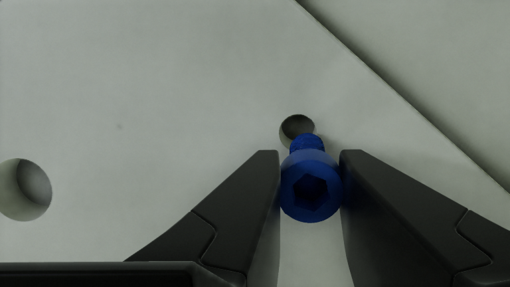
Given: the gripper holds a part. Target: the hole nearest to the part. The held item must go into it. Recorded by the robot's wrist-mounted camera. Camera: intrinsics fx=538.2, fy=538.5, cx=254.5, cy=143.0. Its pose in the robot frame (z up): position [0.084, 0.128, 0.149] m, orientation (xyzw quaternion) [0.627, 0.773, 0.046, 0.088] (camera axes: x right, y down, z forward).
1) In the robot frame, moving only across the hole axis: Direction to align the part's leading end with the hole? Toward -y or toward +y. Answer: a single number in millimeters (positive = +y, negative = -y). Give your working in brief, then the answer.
Move to the right ≈ -2.2 mm, along [-0.20, 0.98, 0.00]
Move toward the bottom of the picture ≈ -3.3 mm, along [0.98, 0.20, 0.00]
y: -2.2 × 0.98 + -3.3 × 0.2 = -2.8 mm
Answer: -2.8
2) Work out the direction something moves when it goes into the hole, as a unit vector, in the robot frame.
[0.00, 0.00, -1.00]
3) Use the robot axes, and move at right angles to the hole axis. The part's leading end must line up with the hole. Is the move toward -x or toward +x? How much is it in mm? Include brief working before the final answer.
Move to the right ≈ -2.2 mm, along [-0.20, 0.98, 0.00]
Move toward the bottom of the picture ≈ -3.3 mm, along [0.98, 0.20, 0.00]
x: -2.2 × -0.2 + -3.3 × 0.98 = -2.8 mm
Answer: -x, 2.8 mm
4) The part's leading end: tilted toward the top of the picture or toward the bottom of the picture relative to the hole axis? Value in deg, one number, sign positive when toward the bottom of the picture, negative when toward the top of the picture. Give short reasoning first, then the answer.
Leading end at (306,148)
20 mm back along its center line: (309,177)
If it were straight, that would be at (308,167)
The difference has a component of 10.3 px toward the bottom of the picture
At about 4.79 px/mm, that's 10.3 / 4.79 = 2.2 mm
Its tail end leans asin(2.2 / 20) = 6° that way, so its leading end points toward the top of the picture
Answer: -6
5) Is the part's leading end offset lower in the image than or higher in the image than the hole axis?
lower
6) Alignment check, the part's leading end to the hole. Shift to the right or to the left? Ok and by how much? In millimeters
left, 2.2 mm
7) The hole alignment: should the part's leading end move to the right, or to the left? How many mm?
left, 2.2 mm
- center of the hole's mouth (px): (297,133)
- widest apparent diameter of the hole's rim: 37 px
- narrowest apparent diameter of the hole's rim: 36 px
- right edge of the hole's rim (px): (316,133)
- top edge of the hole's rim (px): (298,114)
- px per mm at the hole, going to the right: 4.1
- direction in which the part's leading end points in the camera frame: [0.07, -0.29, 0.96]
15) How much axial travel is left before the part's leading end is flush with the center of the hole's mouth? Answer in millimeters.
Unclear when looking along the axis: roughly 0 to 13 mm. A look from the side would help.
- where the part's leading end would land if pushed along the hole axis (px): (306,146)
